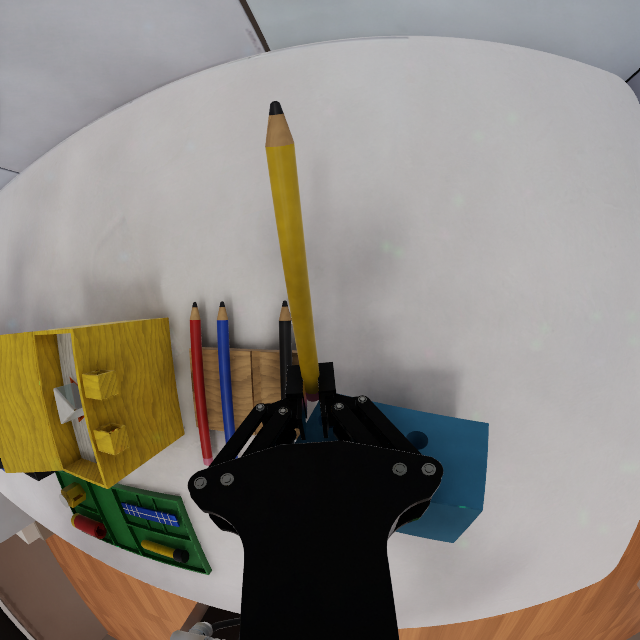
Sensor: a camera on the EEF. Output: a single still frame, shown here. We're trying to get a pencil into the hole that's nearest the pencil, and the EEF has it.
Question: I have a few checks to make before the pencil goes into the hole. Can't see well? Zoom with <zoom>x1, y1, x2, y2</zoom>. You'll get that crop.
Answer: <zoom>230, 300, 360, 430</zoom>
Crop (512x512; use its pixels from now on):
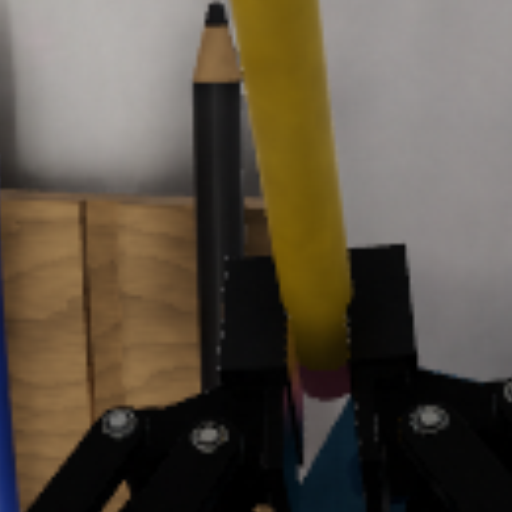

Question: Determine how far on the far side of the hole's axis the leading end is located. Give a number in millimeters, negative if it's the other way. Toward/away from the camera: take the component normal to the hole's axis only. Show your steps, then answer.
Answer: Leading end at (329, 376), hole at (389, 471)
Gap along the axis ≈ 16.9 mm
Pushed straight in, it lands at (340, 459)
Its miss has a component of 17.5 px away from the camera
Scale that way ≈ 5.55 px/mm
Offset = 17.5 / 5.55 = 3.2 mm
Answer: 3.2

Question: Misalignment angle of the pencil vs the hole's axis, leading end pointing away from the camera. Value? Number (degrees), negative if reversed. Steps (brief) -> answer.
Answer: If it were straight, the pencil would be seen about 44° from end-on
It's seen about 35° from end-on
Its tail end leans 44 - 35 = 9° towards the camera, so its leading end points away from the camera
Answer: 9

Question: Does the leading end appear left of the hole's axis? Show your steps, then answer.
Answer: Leading end at (329, 376), hole at (389, 471)
Gap along the axis ≈ 16.9 mm
Pushed straight in, it lands at (340, 459)
Its miss has a component of 47.2 px left
Scale that way ≈ 7.29 px/mm
Offset = 47.2 / 7.29 = 6.5 mm
Answer: yes
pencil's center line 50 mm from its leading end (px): (286, 85)
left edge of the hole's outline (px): (346, 476)
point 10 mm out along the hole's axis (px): (385, 423)
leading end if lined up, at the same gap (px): (381, 388)
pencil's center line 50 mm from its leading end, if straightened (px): (285, 44)
